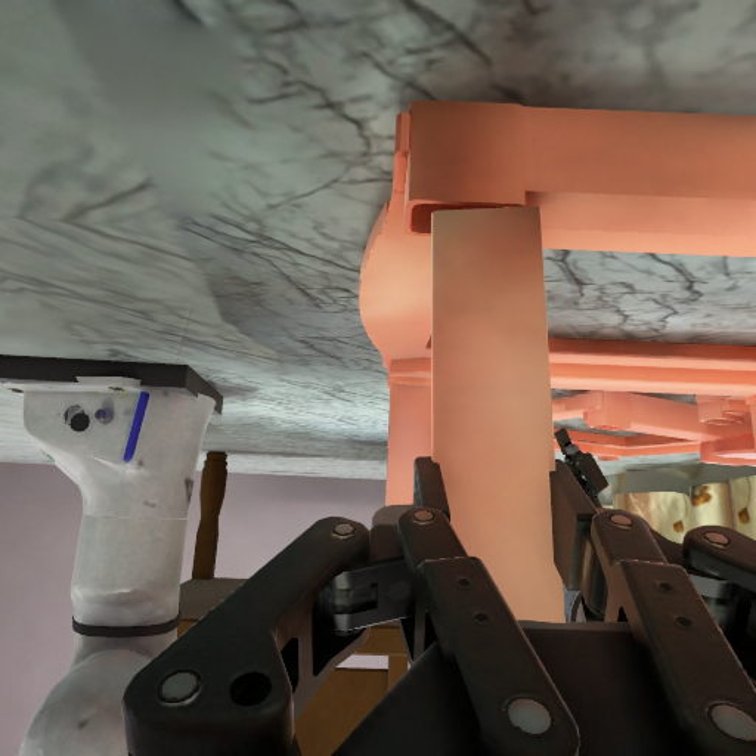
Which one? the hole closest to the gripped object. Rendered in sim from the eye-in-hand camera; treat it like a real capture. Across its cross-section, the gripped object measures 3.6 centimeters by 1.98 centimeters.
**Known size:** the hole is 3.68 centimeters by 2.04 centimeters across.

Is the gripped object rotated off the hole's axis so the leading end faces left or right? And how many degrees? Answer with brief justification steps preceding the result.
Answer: Leading end at [483, 224]
50 mm back along its center line: [487, 360]
If it were straight, that would be at [484, 361]
The difference has a component of 3.0 px right
At about 3.11 px/mm, that's 3.0 / 3.11 = 1.0 mm
Its rear end leans asin(1.0 / 50) = 1° that way, so its leading end points left
Answer: Left, 1 degree
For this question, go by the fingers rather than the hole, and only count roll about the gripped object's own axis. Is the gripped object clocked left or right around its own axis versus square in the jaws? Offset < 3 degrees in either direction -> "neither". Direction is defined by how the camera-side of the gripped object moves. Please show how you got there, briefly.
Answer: Across its leading end, its midline runs from [432, 226] to [536, 222]
Square in the fingers, that would run from [432, 223] to [534, 225]
So it's rolled about 6° left
Answer: Left
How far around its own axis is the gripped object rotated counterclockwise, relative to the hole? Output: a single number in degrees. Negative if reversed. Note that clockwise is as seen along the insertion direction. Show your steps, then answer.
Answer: Across its leading end, its midline runs from [432, 226] to [536, 222]
Matched to the hole, that would run from [432, 223] to [534, 225]
So it's rolled about 7° counterclockwise
Answer: 7
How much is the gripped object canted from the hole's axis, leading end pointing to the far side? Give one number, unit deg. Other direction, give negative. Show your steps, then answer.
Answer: If it were straight, the gripped object would be seen about 60° from end-on
It's seen about 59° from end-on
Its rear end leans 60 - 59 = 1° to the near side, so its leading end points to the far side
Answer: 1
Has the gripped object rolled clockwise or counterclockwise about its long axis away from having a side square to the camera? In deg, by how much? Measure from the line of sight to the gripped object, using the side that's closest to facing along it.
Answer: Clockwise, 5 degrees
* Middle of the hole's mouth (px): [461, 220]
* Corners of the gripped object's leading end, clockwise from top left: [431, 210], [541, 206], [531, 237], [432, 240]
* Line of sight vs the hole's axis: 60 degrees
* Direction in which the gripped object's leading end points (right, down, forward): [0.03, -0.96, 0.26]
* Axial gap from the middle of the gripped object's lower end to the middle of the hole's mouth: 2.3 mm
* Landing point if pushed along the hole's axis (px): [483, 218]
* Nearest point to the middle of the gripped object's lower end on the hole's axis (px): [461, 226]
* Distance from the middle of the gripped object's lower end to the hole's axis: 7.6 mm
